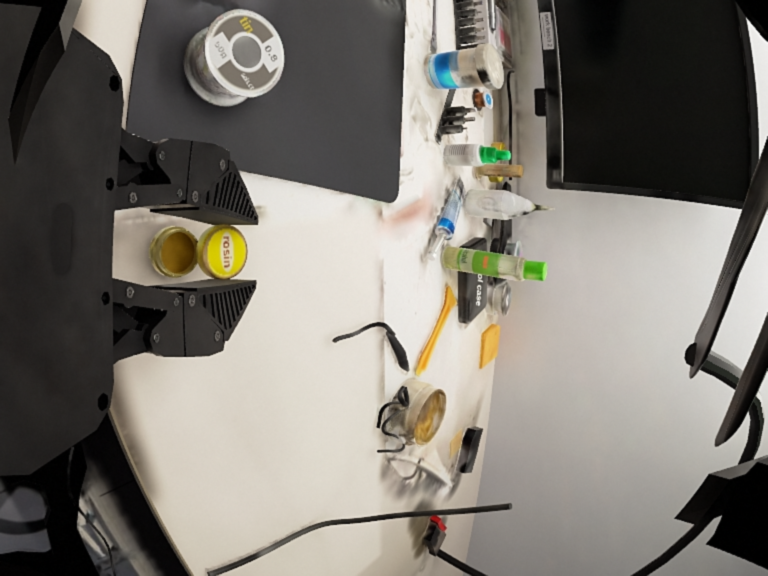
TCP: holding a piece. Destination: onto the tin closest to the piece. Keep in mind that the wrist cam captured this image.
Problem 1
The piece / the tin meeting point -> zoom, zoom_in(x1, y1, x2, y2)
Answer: zoom_in(120, 190, 280, 350)
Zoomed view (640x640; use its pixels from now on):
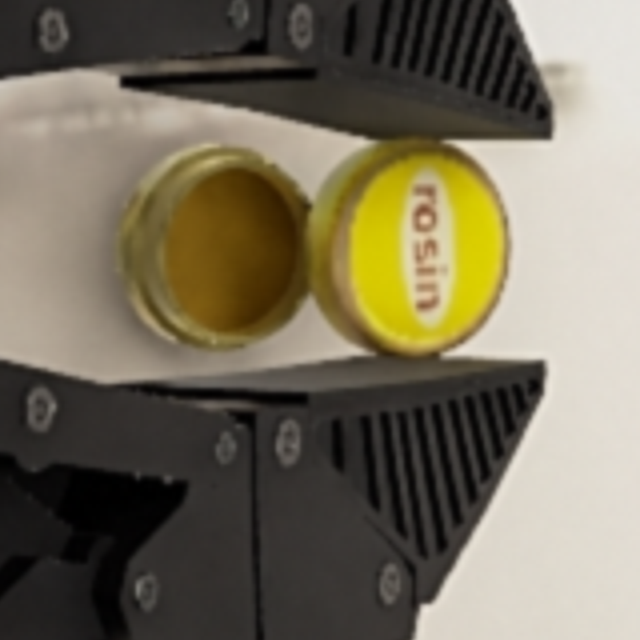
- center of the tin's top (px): (241, 252)
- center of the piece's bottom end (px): (396, 247)
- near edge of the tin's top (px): (157, 239)
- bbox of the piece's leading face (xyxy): [304, 140, 482, 356]
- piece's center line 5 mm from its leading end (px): (415, 247)
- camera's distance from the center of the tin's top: 23.4 cm
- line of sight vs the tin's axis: 24°
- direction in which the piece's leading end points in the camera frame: [-0.83, -0.07, 0.56]
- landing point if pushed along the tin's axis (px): (334, 238)
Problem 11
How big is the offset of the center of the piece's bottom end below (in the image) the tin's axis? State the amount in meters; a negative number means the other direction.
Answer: -0.0040
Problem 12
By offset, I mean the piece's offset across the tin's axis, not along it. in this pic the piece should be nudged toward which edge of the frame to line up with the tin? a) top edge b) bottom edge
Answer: b
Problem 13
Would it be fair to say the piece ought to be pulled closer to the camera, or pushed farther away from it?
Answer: pulled
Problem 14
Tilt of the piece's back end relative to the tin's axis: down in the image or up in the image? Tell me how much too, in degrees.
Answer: up, 4°
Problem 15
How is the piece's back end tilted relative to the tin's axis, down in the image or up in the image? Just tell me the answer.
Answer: up
